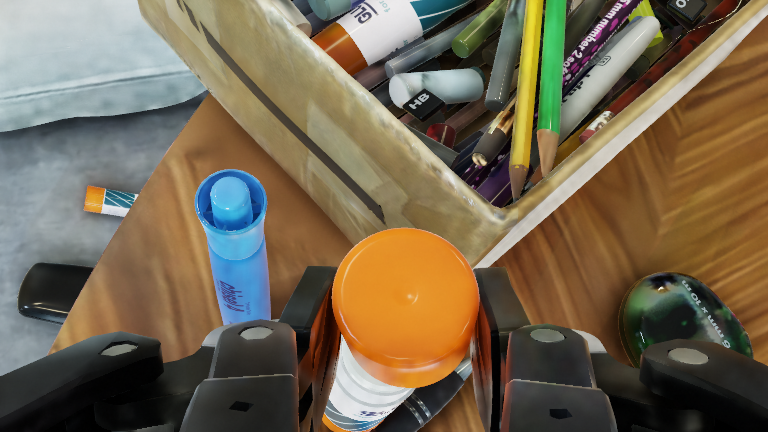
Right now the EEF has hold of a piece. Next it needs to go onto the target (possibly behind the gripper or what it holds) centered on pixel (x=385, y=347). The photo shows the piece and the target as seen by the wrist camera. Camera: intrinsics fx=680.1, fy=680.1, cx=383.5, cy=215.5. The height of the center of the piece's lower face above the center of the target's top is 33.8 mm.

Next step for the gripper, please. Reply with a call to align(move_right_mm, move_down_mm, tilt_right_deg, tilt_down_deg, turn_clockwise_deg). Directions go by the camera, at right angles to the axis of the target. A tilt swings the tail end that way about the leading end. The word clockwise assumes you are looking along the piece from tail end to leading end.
align(0.2, -2.3, 10, -1, 0)
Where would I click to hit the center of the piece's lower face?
x=407, y=324
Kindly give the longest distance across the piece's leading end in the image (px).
128 px
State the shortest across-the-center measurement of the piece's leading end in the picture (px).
122 px
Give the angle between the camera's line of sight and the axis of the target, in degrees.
15°
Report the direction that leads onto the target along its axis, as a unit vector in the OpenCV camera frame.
[-0.15, 0.39, 0.91]
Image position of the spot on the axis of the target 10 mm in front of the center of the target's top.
x=391, y=338
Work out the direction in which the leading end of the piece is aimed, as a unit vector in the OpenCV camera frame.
[0.03, 0.37, 0.93]
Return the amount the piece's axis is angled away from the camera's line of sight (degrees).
13°
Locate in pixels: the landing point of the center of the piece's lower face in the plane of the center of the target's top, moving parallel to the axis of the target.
x=384, y=355
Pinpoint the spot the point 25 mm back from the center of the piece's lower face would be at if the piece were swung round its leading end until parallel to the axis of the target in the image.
x=431, y=291
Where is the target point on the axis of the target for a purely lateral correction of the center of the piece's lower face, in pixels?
x=408, y=314
